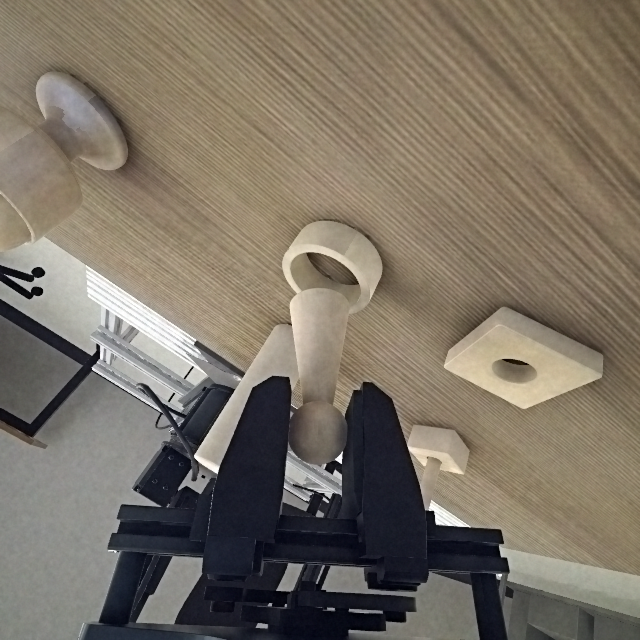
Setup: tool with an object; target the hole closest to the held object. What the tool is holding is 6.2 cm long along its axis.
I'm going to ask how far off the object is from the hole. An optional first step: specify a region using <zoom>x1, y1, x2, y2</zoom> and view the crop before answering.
<zoom>90, 190, 420, 520</zoom>
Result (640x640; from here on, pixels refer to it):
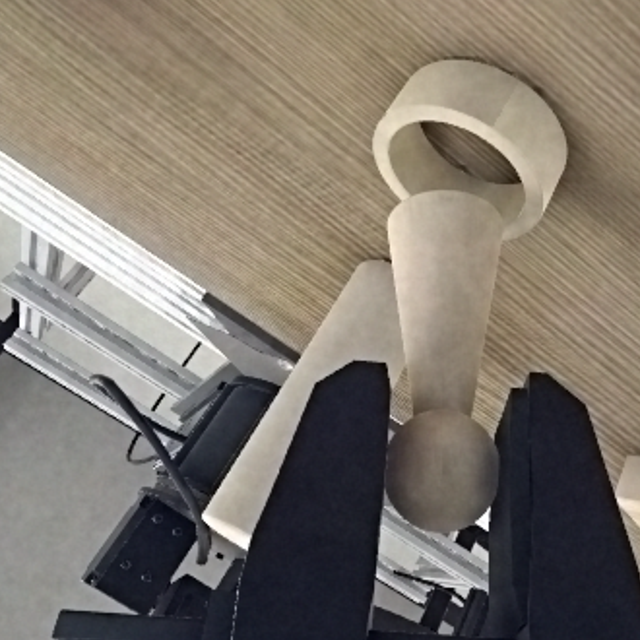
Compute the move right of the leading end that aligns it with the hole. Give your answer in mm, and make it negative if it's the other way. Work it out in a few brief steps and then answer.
Leading end at (445, 227), hole at (454, 179)
Gap along the axis ≈ 13.0 mm
Pushed straight in, it lands at (470, 183)
Its miss has a component of 15.3 px right
Scale that way ≈ 4.57 px/mm
Offset = 15.3 / 4.57 = 3.3 mm
=> -3.3
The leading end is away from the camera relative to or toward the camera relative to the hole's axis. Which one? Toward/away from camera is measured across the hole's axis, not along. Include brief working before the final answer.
Leading end at (445, 227), hole at (454, 179)
Gap along the axis ≈ 13.0 mm
Pushed straight in, it lands at (470, 183)
Its miss has a component of 4.4 px toward the camera
Scale that way ≈ 2.73 px/mm
Offset = 4.4 / 2.73 = 1.6 mm
=> Toward
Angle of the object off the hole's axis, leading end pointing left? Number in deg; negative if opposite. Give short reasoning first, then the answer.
Leading end at (445, 227)
50 mm back along its center line: (441, 457)
If it were straight, that would be at (326, 436)
The difference has a component of 108.4 px right
At about 5.81 px/mm, that's 108.4 / 5.81 = 18.7 mm
Its back end leans asin(18.7 / 50) = 22° that way, so its leading end points left
=> +22
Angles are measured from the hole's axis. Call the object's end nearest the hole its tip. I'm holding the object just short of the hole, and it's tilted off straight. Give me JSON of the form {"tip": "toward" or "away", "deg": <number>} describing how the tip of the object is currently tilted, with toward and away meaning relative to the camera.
{"tip": "away", "deg": 10}
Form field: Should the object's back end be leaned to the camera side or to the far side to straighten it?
The back end should be leaned 10° to the far side.
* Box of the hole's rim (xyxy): [388, 122, 524, 230]
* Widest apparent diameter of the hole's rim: 149 px
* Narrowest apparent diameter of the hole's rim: 89 px
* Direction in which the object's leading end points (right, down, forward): [0.01, -0.80, 0.60]
